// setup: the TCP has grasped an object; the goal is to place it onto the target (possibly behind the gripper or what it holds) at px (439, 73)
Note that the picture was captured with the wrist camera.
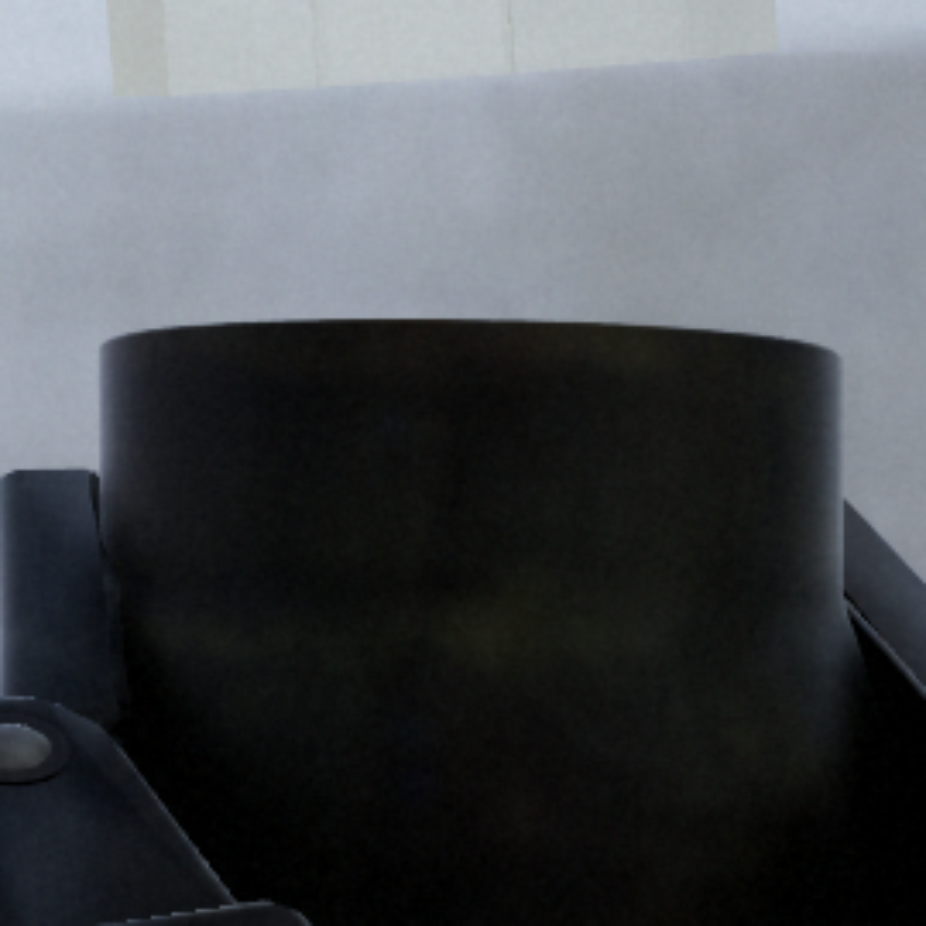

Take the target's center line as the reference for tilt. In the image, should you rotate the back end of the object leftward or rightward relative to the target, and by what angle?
Rightward, 3.2°

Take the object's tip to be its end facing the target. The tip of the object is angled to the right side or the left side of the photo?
It is angled to the right side.

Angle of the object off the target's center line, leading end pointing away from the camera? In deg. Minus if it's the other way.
12.2

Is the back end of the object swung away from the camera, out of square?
No

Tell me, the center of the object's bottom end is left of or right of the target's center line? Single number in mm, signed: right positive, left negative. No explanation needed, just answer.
0
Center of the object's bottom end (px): [460, 349]
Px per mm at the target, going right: 15.9
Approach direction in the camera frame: [-0.07, -1.00, -0.01]
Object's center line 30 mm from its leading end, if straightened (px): [493, 808]
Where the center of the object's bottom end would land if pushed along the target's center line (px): [440, 73]
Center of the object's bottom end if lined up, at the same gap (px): [459, 352]
